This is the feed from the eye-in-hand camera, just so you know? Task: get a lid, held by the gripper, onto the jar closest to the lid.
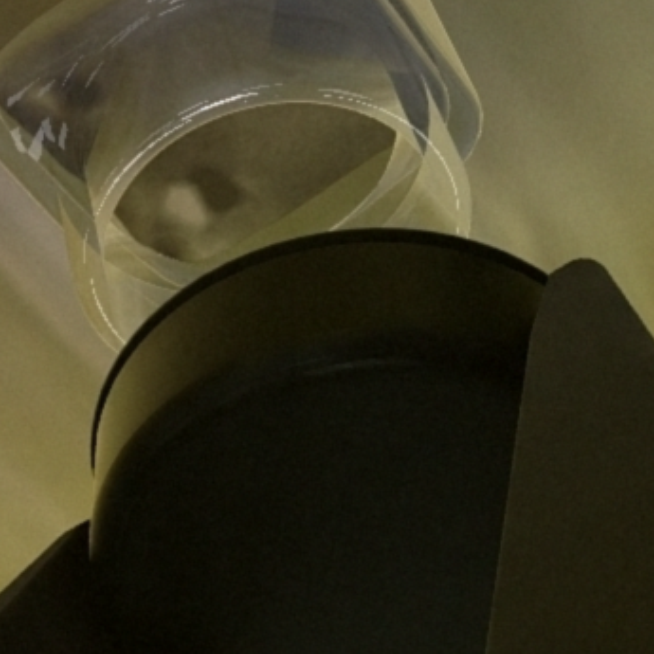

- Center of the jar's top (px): (277, 252)
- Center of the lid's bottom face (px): (363, 448)
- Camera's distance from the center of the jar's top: 14.8 cm
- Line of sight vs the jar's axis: 42°
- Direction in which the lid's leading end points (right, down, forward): [-0.07, -0.63, 0.77]

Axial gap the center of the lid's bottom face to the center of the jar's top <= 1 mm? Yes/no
No
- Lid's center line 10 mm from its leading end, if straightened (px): (394, 543)
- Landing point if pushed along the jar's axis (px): (296, 245)

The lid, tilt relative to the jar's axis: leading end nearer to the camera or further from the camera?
Further

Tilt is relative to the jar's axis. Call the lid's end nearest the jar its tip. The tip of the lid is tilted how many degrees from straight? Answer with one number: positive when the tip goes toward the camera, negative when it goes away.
-7°

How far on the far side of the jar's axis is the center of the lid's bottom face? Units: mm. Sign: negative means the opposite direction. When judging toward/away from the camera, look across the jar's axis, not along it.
-0.1

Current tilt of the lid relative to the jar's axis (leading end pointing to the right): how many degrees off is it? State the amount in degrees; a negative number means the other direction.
8

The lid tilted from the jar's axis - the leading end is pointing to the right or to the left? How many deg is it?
8° right
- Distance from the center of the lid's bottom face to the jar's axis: 1.9 mm
